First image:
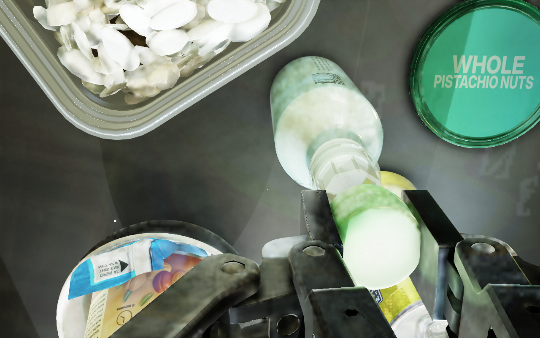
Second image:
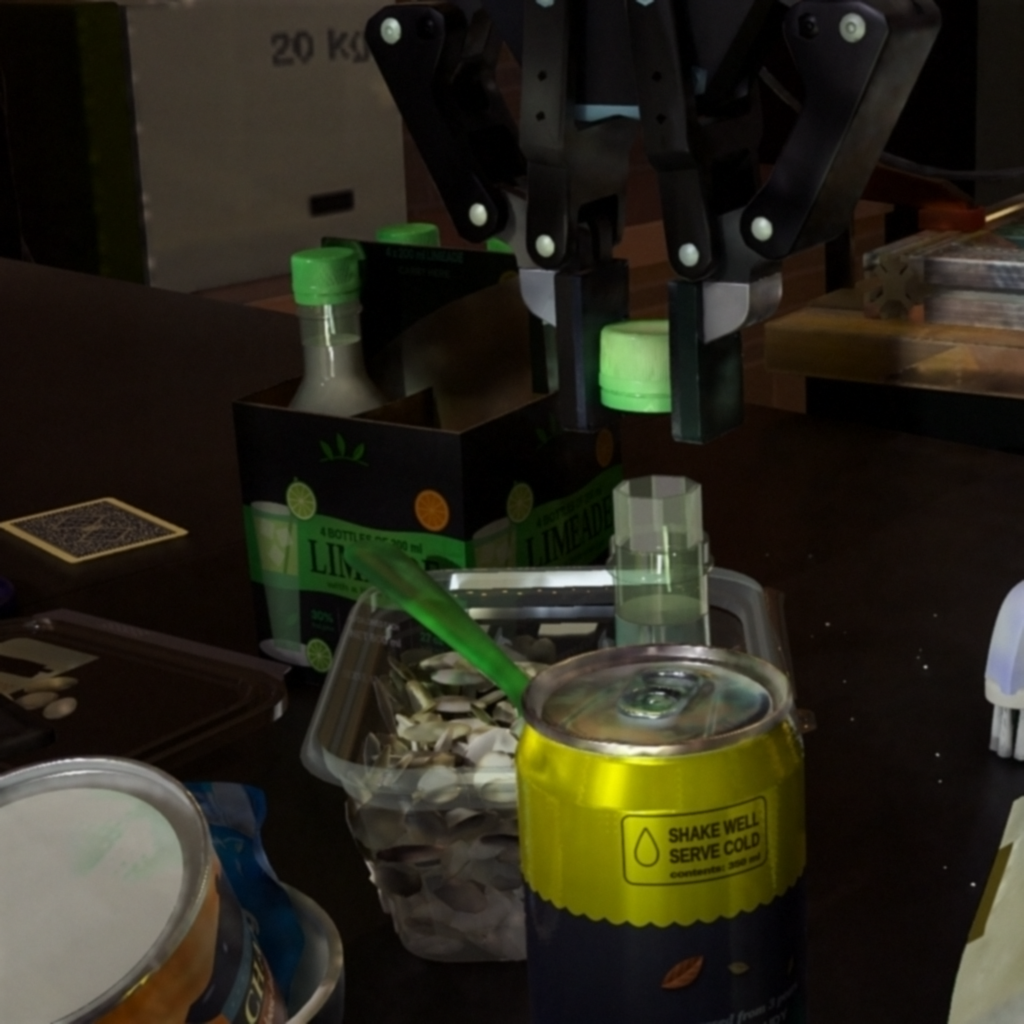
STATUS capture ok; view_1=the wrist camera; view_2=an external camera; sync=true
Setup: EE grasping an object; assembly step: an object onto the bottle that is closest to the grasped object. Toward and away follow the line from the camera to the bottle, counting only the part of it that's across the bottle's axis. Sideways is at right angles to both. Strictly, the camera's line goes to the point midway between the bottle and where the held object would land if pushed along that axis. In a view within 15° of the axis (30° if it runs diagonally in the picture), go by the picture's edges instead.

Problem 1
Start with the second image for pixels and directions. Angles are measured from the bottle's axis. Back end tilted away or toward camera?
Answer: away
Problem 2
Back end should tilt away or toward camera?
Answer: toward
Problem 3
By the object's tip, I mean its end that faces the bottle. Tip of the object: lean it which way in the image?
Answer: Right
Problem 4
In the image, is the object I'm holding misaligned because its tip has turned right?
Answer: No
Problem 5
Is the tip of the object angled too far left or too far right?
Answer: Too far left
